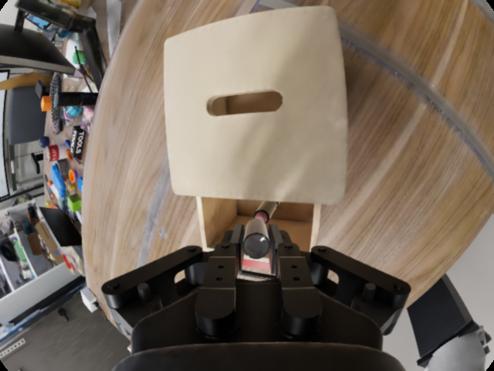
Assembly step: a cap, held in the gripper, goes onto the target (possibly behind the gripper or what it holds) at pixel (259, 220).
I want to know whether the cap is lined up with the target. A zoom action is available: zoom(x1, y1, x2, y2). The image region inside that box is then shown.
zoom(200, 180, 300, 280)
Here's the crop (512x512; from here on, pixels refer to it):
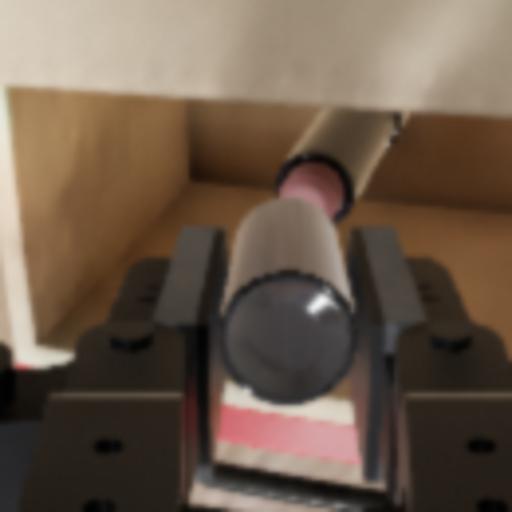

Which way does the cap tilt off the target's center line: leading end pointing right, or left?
left

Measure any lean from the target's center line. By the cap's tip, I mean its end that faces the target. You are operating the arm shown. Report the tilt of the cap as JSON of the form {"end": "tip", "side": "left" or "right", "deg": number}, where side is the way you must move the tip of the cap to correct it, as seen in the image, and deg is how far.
{"end": "tip", "side": "right", "deg": 16.4}

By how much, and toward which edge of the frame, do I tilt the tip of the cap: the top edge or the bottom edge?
15.3° toward the top edge

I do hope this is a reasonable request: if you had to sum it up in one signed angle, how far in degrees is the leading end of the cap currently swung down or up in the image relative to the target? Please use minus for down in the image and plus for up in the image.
-15.3°

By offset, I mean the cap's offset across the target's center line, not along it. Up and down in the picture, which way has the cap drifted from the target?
Down

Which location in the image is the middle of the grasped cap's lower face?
[286, 248]

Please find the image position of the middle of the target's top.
[304, 205]

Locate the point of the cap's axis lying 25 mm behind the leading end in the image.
[287, 282]

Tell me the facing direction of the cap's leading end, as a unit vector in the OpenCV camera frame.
[0.04, 0.00, 1.00]

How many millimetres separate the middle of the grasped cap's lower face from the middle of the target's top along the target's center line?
12.5 mm

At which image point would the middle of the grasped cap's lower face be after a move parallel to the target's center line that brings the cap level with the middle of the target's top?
[305, 219]

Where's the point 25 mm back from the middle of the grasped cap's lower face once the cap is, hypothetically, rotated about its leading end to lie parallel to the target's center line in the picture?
[240, 317]
